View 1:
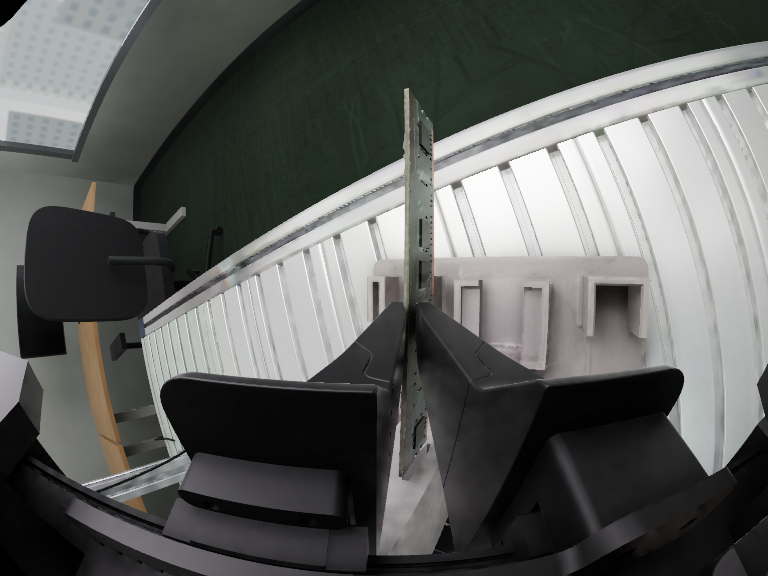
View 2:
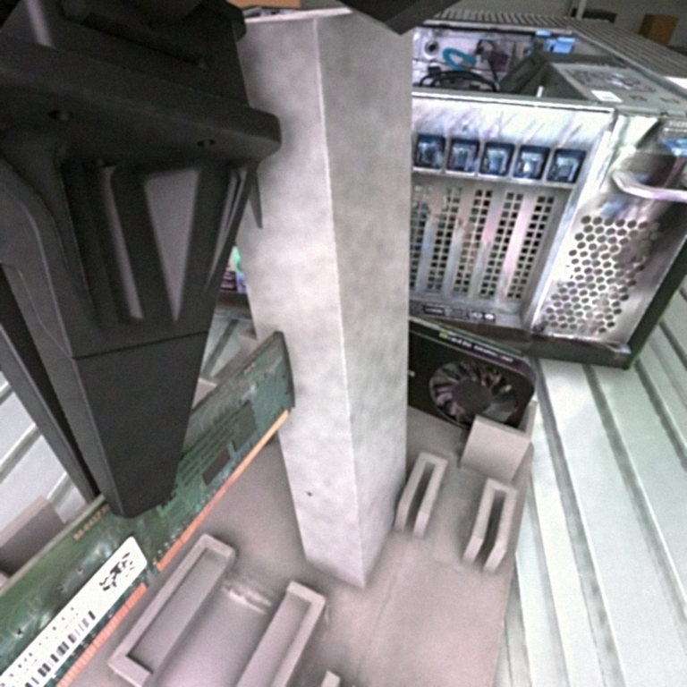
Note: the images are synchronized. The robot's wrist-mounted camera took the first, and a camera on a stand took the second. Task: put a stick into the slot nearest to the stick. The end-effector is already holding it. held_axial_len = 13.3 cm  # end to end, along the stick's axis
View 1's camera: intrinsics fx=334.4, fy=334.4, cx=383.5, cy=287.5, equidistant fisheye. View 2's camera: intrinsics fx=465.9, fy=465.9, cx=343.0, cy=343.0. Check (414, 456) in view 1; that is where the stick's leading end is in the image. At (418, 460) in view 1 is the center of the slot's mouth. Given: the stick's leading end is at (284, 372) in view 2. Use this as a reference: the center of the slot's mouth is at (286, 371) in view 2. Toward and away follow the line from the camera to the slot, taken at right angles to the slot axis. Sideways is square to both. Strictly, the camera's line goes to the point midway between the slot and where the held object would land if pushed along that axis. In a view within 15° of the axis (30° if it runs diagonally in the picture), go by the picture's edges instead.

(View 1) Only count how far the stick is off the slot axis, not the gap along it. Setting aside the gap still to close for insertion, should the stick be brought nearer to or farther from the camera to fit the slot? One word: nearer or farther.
farther
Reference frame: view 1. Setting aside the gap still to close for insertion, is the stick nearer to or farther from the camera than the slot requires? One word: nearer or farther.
nearer
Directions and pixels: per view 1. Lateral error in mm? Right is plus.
-1.5 mm
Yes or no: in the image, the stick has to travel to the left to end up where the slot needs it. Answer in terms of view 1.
No
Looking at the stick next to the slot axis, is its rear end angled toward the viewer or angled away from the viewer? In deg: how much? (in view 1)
Toward, 2°
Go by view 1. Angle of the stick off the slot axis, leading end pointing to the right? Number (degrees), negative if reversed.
-1
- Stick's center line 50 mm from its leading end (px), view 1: (419, 333)
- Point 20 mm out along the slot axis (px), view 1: (419, 416)
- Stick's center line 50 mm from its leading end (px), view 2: (166, 500)
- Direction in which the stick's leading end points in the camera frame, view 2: [0.45, -0.54, 0.71]
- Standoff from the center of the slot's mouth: 2.5 mm
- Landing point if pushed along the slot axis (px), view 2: (288, 367)
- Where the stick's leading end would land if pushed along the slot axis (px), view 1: (414, 462)
